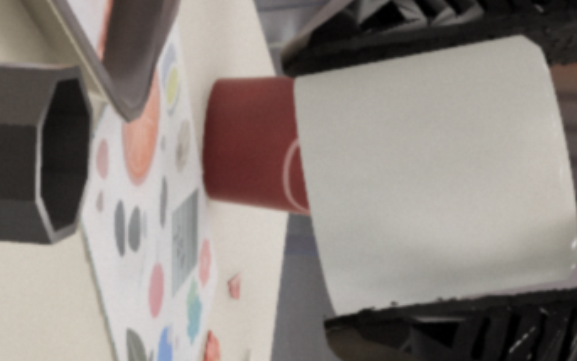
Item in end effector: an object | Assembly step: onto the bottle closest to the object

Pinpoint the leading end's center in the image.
(318, 196)
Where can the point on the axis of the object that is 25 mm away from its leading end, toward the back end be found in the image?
(544, 156)
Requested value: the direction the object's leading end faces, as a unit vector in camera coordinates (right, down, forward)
[-0.97, 0.18, 0.15]
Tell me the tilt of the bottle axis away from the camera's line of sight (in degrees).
71.5 deg
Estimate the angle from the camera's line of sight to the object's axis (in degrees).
85.5 deg
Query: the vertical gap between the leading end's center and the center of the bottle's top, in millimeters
30.0 mm
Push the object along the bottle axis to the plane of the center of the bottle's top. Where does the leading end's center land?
(63, 178)
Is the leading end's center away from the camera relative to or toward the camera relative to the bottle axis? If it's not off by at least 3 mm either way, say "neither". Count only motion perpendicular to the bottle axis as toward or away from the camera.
neither
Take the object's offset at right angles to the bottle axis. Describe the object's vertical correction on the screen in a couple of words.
Move it up
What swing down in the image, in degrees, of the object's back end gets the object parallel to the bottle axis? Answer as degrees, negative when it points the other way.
+13.8
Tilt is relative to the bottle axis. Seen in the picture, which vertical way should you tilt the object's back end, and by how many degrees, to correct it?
Down, 13.8°
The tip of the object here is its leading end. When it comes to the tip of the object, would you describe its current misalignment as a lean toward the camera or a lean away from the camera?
Toward
